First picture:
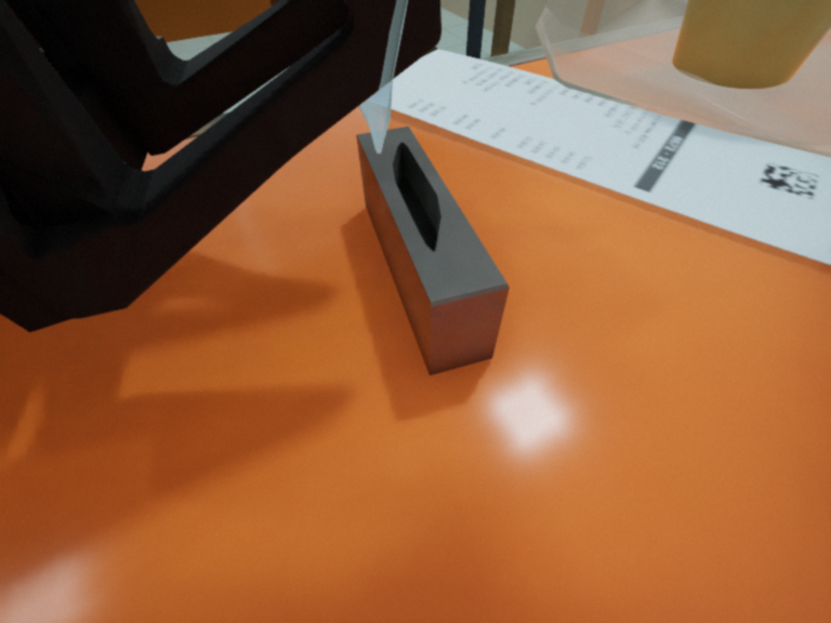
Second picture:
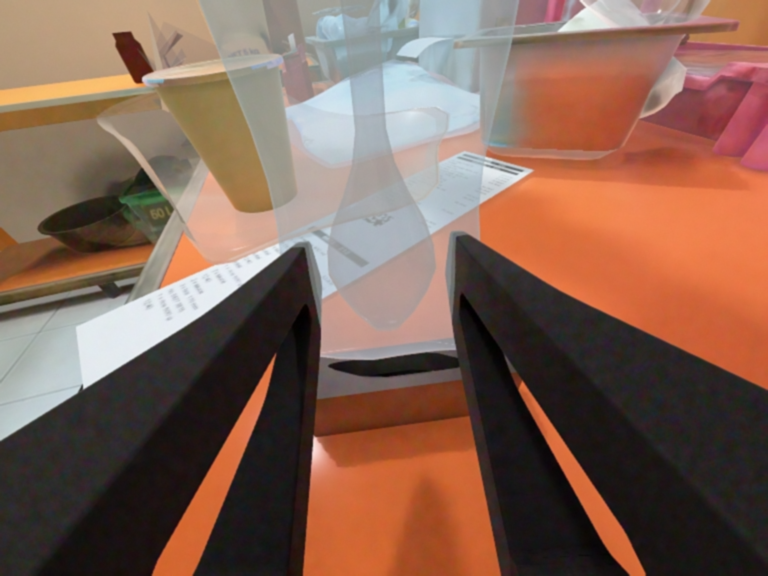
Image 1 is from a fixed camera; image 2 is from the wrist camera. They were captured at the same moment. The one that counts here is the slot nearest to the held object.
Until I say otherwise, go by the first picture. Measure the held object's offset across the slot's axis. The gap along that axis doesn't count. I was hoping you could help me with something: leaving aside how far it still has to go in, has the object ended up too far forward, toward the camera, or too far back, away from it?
back
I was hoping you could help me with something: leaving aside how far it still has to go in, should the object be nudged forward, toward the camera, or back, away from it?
forward
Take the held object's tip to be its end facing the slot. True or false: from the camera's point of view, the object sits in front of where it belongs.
False
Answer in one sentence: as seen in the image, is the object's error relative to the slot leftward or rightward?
Its error is leftward.
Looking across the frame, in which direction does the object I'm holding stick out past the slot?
To the left.
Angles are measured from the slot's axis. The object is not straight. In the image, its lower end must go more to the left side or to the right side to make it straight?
right
